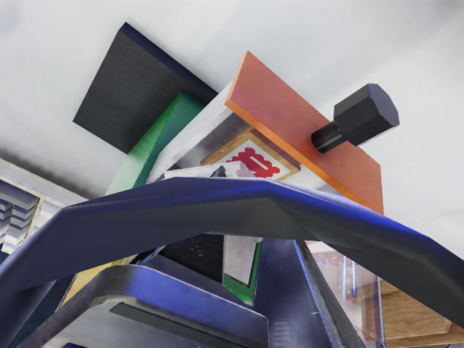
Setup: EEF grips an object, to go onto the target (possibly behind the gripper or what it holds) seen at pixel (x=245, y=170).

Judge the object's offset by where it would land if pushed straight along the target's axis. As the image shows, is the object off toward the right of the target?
No
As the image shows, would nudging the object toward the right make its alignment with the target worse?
No
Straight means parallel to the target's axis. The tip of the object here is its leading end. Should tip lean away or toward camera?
away
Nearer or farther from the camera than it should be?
nearer
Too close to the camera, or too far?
Too close.
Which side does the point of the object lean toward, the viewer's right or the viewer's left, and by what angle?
The viewer's right, 3°
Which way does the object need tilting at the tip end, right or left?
Left
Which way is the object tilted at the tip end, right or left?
Right
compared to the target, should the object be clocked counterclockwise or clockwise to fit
counterclockwise
